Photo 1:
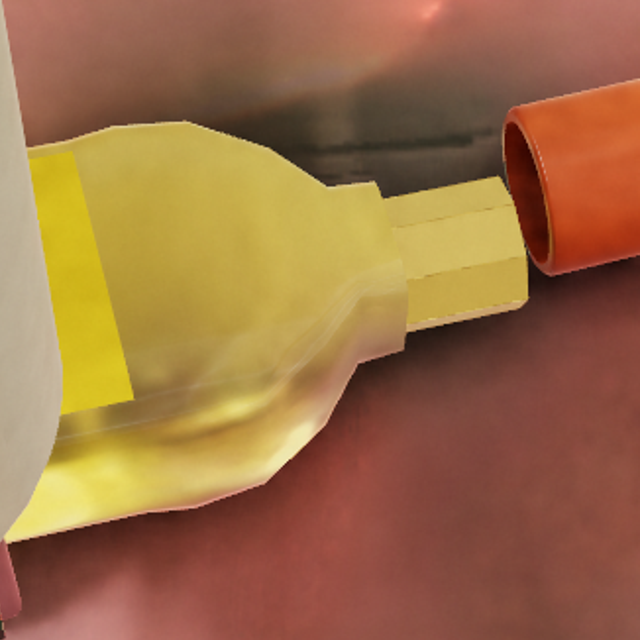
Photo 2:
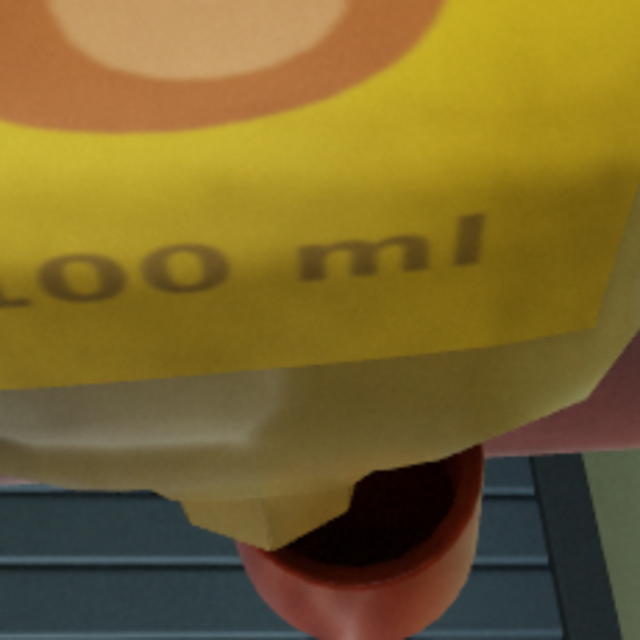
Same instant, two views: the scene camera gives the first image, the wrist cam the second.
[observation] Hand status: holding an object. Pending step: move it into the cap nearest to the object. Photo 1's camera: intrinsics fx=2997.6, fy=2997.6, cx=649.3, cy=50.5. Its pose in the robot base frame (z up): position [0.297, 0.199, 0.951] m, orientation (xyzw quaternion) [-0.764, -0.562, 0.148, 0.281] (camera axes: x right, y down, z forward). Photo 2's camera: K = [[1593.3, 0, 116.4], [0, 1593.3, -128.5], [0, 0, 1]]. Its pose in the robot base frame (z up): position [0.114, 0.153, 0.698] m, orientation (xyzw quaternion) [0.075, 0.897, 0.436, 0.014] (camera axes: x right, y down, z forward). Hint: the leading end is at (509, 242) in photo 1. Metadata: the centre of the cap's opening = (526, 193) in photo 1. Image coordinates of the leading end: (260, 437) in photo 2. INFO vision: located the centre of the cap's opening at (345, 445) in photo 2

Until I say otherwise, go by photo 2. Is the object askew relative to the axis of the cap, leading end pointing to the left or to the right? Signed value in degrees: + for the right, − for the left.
-1

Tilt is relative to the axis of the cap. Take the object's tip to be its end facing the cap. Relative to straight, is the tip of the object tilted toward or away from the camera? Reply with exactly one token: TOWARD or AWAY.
AWAY

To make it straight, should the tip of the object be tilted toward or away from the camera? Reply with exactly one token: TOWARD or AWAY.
TOWARD

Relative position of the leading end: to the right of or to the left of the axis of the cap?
Left
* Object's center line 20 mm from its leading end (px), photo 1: (341, 276)
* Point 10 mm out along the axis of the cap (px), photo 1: (445, 212)
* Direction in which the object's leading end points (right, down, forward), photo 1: [0.95, -0.18, 0.27]
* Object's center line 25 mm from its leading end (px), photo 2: (238, 311)
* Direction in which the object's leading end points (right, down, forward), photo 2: [0.13, 0.59, 0.80]
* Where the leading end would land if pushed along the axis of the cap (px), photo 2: (264, 455)
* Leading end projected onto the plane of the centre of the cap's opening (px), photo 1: (542, 234)
